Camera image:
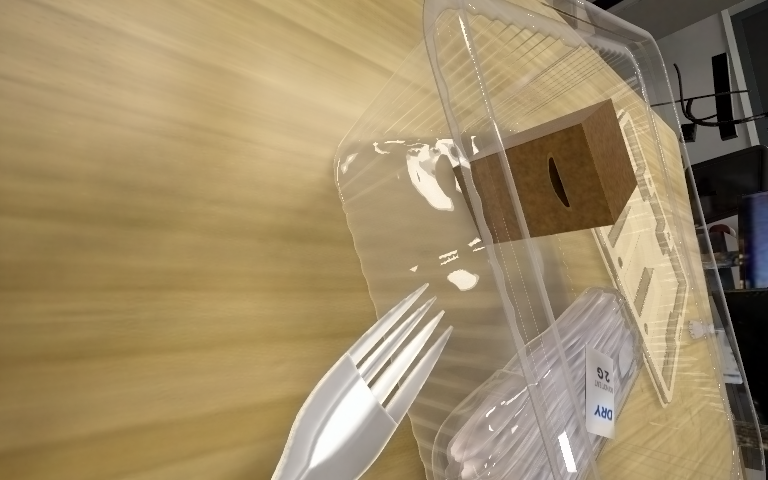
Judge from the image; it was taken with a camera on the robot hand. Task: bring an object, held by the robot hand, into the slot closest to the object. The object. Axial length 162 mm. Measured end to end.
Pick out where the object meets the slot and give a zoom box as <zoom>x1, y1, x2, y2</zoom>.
<zoom>200, 30, 650, 480</zoom>
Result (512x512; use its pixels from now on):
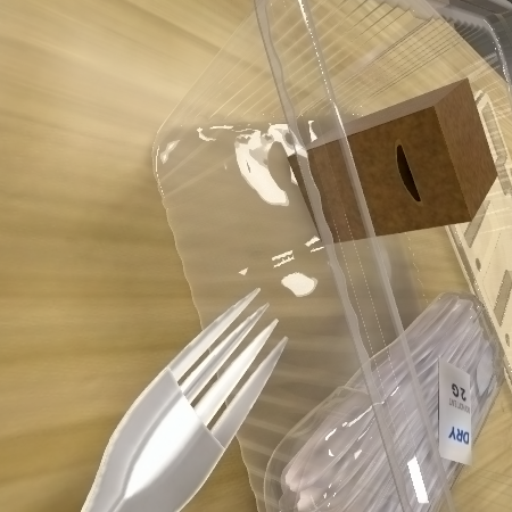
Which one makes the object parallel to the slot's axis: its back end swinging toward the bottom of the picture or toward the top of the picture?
up
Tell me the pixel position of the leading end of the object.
[273, 311]
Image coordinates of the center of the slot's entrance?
[405, 174]
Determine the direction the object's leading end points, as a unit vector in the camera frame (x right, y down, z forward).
[0.59, -0.53, 0.61]
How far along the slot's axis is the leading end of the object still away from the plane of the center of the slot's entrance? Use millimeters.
112.6 mm
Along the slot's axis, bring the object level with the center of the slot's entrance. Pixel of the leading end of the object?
[407, 173]
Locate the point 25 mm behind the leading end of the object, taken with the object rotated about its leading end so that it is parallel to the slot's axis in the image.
[219, 368]
